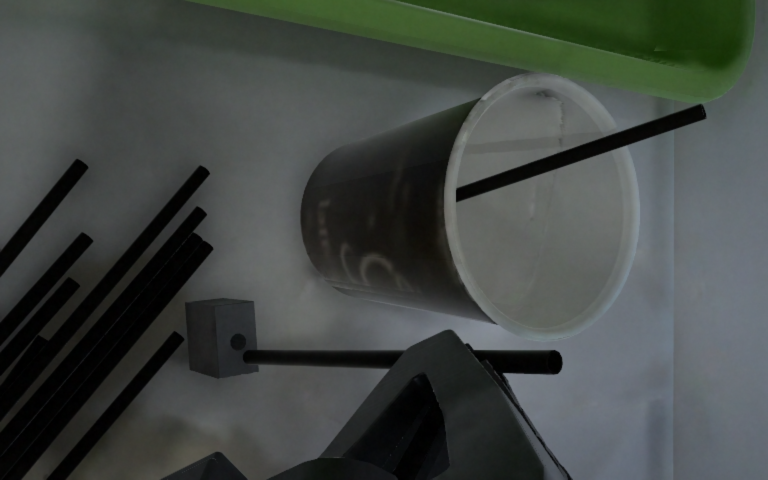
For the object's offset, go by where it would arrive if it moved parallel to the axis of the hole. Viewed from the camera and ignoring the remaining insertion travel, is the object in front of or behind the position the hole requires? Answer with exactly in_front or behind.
behind
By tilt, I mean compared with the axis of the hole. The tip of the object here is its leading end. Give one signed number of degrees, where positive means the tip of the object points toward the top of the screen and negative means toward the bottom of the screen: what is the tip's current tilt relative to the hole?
-5.5
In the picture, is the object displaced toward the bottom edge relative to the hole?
Yes
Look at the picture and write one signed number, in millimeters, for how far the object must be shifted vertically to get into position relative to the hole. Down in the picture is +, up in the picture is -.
-4 mm
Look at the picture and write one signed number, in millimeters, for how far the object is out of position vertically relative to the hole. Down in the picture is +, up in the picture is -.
+4 mm
